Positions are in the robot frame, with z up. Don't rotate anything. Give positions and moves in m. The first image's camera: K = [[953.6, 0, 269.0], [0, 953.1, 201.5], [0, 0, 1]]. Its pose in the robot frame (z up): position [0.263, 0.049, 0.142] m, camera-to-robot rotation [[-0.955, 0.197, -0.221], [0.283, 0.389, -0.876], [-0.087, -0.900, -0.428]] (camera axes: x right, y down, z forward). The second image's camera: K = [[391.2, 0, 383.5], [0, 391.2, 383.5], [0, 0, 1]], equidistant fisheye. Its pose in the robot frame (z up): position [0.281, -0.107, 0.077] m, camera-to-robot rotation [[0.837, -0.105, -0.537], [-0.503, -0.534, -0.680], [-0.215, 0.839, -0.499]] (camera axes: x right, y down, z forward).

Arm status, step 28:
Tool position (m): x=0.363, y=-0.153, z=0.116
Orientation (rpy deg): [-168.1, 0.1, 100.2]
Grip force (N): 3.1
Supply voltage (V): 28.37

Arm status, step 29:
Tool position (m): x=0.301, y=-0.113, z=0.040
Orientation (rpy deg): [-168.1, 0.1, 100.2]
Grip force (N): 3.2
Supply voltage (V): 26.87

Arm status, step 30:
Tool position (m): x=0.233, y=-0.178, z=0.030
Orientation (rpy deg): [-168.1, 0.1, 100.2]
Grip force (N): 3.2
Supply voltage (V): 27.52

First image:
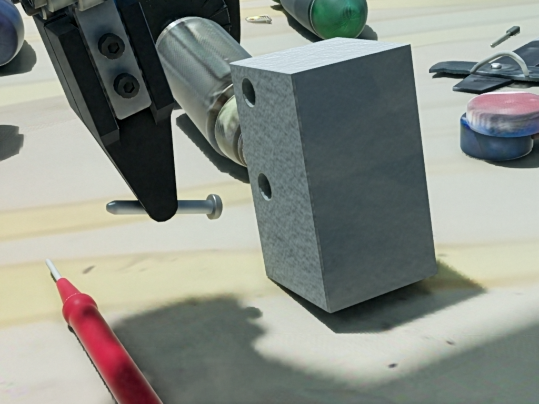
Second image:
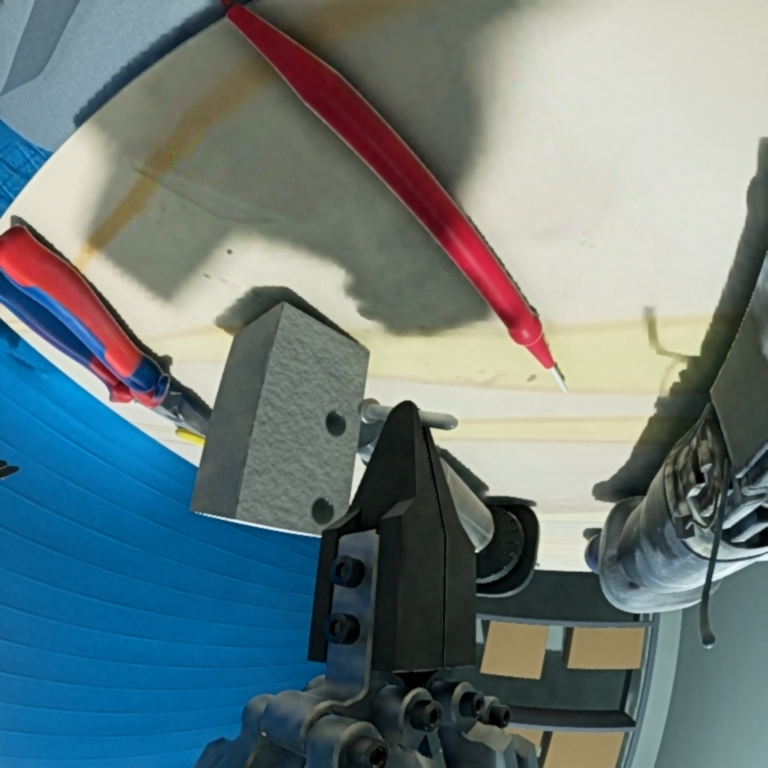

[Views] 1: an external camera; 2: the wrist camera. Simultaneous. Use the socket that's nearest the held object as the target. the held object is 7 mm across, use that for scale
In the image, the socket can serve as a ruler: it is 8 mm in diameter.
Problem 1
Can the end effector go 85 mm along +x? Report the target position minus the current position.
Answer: x=0.085, y=0.000, z=0.000

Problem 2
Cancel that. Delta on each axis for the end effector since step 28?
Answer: x=-0.130, y=-0.025, z=-0.086
